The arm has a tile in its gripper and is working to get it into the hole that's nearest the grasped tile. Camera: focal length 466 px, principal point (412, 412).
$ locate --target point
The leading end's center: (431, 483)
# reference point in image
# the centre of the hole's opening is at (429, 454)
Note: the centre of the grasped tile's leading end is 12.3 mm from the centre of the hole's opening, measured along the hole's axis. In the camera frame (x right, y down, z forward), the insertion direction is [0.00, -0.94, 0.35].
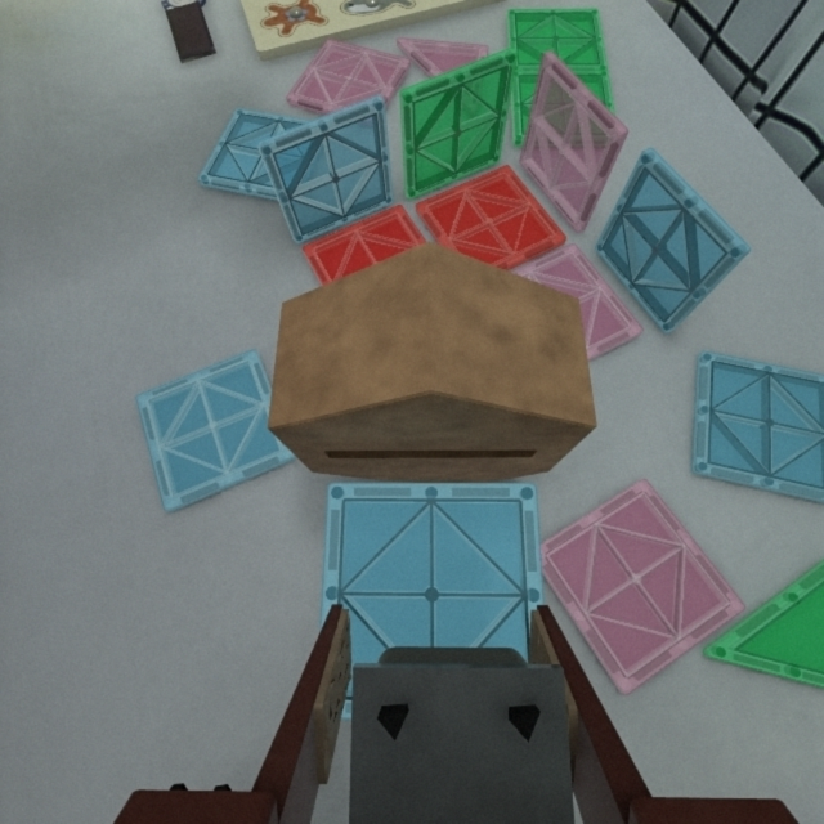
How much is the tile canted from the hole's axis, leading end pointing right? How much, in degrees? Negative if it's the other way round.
0
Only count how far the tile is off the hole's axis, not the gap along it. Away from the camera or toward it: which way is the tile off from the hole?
toward
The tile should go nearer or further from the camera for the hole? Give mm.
Further, 5.2 mm.
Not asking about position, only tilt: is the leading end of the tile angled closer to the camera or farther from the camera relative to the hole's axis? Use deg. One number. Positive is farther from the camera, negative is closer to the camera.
-5
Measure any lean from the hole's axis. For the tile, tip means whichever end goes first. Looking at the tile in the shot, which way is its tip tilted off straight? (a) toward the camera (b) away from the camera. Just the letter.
a
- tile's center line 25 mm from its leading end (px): (431, 555)
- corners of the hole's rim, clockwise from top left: (323, 450), (538, 449), (531, 457), (329, 458)
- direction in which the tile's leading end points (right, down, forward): [0.01, -0.96, 0.27]
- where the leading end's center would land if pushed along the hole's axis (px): (431, 450)
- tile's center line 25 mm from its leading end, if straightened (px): (432, 555)
